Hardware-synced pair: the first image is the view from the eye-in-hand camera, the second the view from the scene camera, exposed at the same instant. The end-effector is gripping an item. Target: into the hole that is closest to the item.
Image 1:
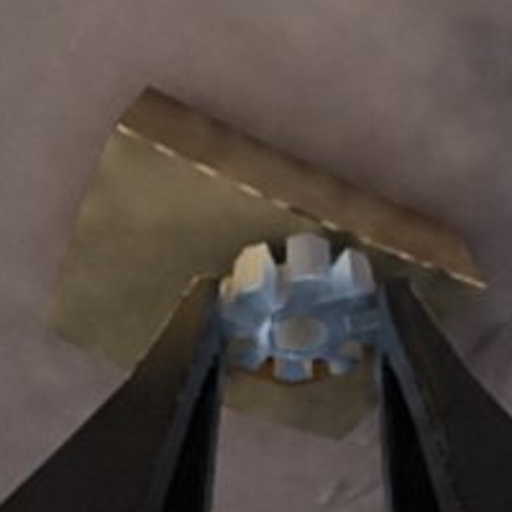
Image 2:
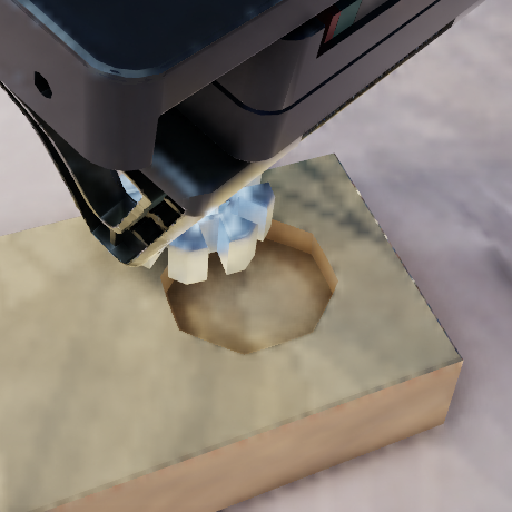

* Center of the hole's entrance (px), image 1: [294, 336]
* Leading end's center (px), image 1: [299, 291]
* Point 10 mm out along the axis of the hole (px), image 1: [294, 367]
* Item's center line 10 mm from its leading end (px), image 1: [300, 327]
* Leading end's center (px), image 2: [194, 223]
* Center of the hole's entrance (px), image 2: [249, 278]
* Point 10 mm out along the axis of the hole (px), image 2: [249, 248]
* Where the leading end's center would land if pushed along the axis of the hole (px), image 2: [195, 235]
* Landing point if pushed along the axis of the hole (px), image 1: [299, 279]
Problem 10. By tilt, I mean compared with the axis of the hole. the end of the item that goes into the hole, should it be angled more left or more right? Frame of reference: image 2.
right
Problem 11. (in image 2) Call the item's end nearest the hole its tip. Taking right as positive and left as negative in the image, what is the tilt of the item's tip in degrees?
-5°
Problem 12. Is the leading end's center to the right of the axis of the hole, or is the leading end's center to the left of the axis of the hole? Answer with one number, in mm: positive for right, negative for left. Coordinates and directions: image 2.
-11.1
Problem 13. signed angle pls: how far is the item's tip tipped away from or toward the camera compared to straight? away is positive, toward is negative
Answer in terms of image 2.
+5°
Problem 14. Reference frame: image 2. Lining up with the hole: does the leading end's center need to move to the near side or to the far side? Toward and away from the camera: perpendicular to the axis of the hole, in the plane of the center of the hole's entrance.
Near side
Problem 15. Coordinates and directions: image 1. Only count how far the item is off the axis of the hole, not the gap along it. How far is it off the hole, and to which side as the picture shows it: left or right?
1.3 mm to the right
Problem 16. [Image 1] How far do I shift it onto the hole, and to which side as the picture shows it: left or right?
1.3 mm to the left
